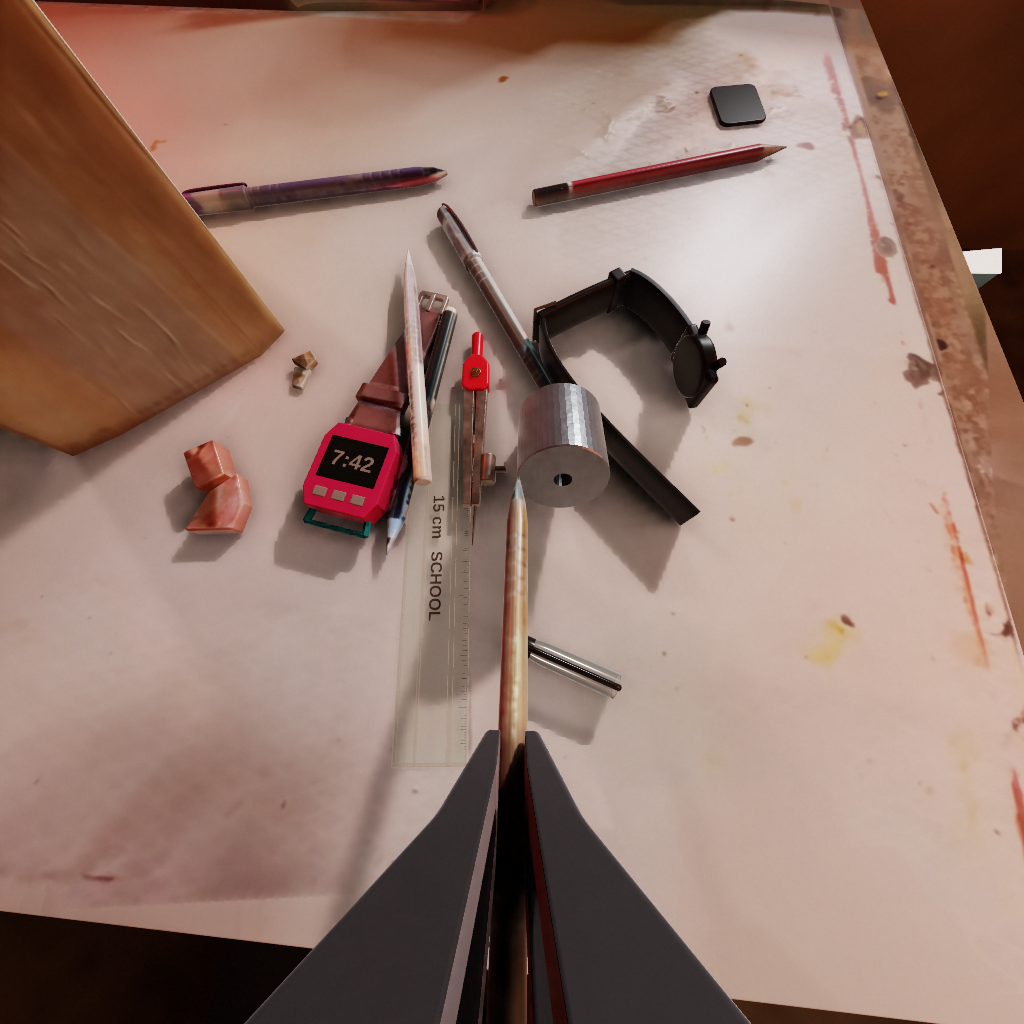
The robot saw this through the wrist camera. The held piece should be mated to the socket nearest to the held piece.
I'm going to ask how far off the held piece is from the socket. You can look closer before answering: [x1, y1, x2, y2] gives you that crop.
[430, 420, 610, 600]
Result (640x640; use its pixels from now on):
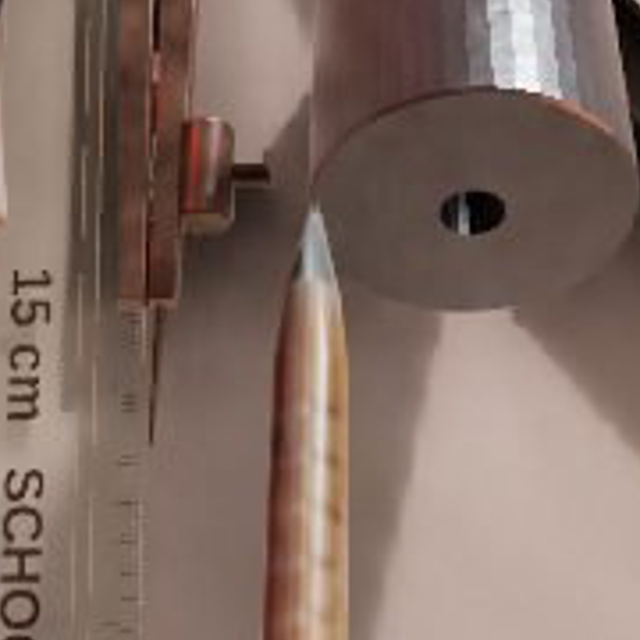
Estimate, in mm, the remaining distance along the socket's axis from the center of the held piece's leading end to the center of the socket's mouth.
3 mm
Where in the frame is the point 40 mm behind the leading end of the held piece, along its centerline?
(305, 546)
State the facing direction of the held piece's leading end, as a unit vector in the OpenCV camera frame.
[0.03, -0.81, 0.58]
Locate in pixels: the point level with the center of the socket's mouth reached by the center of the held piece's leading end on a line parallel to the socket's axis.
(314, 179)
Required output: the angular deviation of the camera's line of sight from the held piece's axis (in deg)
49°
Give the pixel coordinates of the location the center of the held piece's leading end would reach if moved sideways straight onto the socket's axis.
(474, 236)
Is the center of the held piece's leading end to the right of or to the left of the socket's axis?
Left
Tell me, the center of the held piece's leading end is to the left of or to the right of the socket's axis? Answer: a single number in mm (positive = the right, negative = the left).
-17
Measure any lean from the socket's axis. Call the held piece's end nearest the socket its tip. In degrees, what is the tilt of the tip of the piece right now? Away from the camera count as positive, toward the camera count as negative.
-2°
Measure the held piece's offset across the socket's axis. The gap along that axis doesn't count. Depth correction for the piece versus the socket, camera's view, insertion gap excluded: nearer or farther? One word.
farther
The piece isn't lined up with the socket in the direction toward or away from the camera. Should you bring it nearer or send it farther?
Farther
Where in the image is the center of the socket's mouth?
(472, 212)
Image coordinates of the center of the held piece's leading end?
(313, 202)
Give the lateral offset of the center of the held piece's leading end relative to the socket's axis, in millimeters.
18 mm
